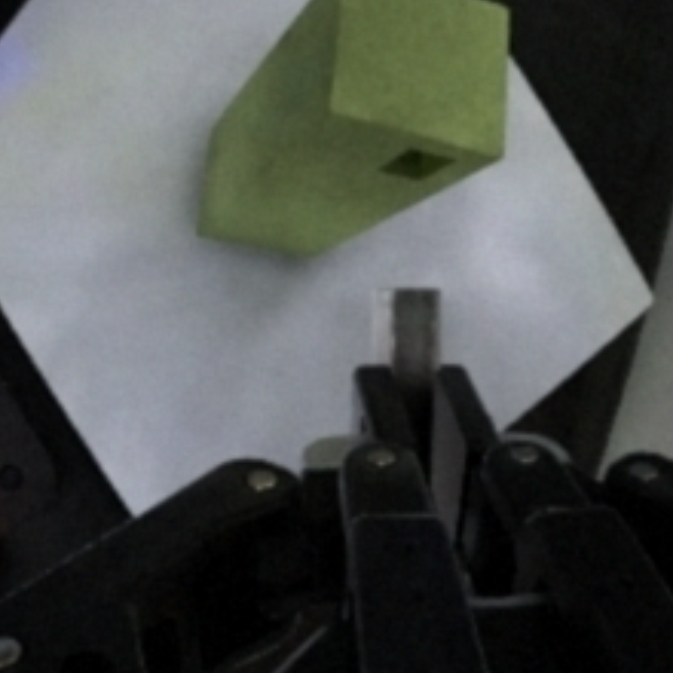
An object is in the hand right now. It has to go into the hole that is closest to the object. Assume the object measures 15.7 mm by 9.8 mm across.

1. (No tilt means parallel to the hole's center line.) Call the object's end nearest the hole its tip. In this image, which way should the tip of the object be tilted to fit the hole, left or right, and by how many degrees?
Right, 5 degrees

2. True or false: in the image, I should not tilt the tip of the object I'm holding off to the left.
True

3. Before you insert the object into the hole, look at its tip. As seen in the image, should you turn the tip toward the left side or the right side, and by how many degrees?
The right side, 5 degrees

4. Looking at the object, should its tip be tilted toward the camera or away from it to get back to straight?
away

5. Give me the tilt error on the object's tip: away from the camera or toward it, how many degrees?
Toward the camera, 10°

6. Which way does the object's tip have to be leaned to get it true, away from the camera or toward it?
Away
